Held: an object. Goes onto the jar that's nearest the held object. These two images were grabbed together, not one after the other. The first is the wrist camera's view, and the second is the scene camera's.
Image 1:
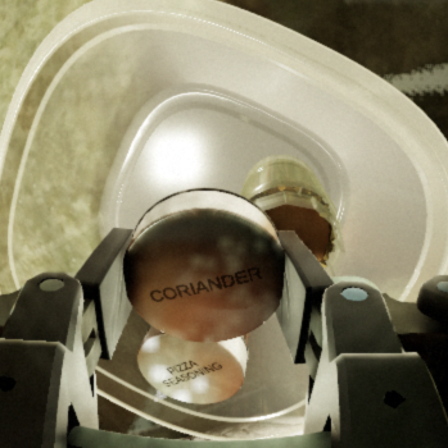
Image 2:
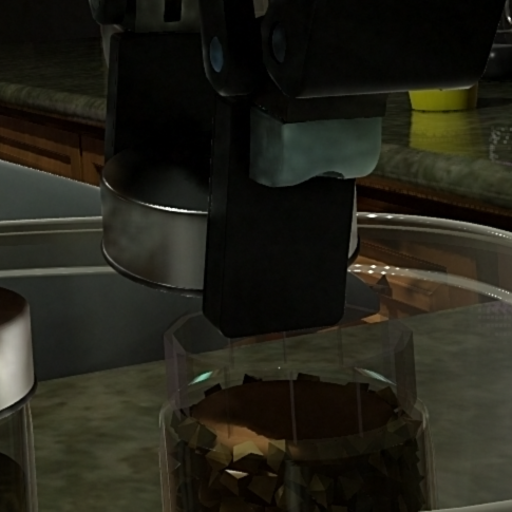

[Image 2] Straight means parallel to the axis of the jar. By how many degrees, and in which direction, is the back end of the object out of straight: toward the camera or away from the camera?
11°, toward the camera
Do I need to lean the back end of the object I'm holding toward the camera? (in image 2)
No.
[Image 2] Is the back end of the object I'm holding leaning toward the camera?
Yes.
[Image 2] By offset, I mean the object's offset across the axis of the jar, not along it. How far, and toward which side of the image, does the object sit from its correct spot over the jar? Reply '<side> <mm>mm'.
left 8mm
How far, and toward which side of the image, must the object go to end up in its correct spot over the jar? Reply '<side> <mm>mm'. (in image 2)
right 8mm
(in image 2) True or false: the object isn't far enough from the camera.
False
